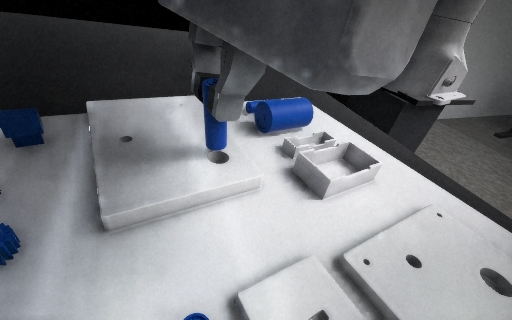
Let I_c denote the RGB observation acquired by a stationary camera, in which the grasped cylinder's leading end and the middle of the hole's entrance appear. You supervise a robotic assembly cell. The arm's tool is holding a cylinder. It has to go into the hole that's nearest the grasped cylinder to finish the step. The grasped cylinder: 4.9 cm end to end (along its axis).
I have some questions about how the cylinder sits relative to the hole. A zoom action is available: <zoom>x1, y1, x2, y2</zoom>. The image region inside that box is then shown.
<zoom>170, 90, 270, 190</zoom>
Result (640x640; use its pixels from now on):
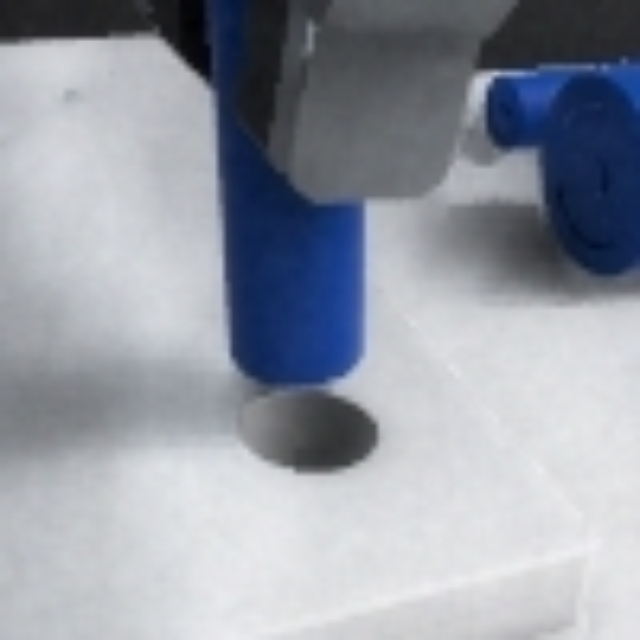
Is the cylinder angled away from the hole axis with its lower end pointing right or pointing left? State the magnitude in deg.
5° right
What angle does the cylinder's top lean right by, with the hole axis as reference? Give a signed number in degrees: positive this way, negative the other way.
-5
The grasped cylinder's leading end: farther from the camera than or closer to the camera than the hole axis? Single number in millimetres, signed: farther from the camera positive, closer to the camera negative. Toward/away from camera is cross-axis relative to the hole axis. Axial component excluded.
+4.0
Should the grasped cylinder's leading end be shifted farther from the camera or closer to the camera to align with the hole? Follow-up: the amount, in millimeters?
4.0 mm closer
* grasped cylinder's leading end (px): [297, 351]
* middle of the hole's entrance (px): [309, 429]
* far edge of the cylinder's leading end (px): [300, 313]
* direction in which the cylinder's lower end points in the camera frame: [-0.08, 0.78, 0.62]
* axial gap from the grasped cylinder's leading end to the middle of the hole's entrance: 8.5 mm
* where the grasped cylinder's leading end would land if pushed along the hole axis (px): [292, 408]
